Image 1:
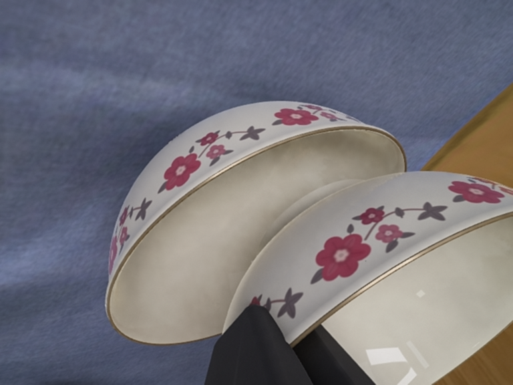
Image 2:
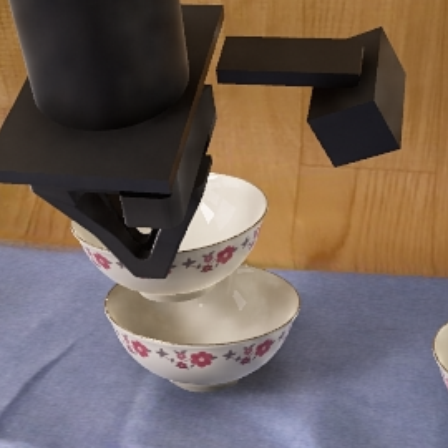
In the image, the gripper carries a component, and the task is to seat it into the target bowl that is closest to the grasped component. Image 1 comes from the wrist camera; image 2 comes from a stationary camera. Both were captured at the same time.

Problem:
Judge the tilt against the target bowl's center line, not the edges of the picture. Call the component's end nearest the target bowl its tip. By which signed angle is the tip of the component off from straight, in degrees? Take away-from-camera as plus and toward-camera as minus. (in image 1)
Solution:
+6°

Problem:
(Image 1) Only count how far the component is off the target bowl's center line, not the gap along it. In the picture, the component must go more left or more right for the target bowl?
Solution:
More left

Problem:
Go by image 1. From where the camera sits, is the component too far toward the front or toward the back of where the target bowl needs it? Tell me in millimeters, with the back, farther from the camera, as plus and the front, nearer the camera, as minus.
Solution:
-2.4 mm

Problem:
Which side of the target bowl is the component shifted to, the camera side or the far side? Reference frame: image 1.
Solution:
The camera side, 2.4 mm.

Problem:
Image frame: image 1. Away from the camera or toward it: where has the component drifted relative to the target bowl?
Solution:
Toward it
